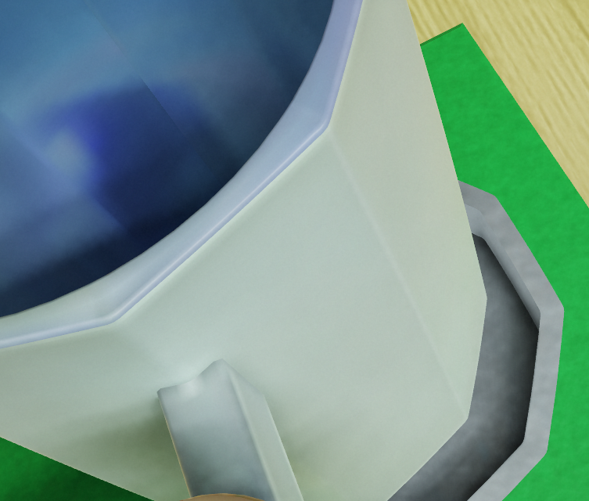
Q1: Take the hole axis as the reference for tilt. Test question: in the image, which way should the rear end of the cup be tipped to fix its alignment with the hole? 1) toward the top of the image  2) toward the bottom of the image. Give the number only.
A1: 2
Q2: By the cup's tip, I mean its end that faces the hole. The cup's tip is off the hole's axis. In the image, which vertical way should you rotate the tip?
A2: Up
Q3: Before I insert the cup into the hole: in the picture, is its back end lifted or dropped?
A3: Lifted
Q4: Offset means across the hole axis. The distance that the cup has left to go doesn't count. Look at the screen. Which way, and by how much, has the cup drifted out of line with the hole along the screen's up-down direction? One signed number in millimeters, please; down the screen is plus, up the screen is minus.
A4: -1.2 mm
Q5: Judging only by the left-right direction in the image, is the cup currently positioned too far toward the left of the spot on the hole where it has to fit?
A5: Yes
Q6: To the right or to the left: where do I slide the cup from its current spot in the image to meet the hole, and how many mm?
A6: To the right, 7.3 mm
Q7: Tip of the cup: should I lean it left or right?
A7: Left.
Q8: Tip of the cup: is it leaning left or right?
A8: Right.
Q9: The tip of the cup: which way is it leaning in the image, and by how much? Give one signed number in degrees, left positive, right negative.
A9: -3°
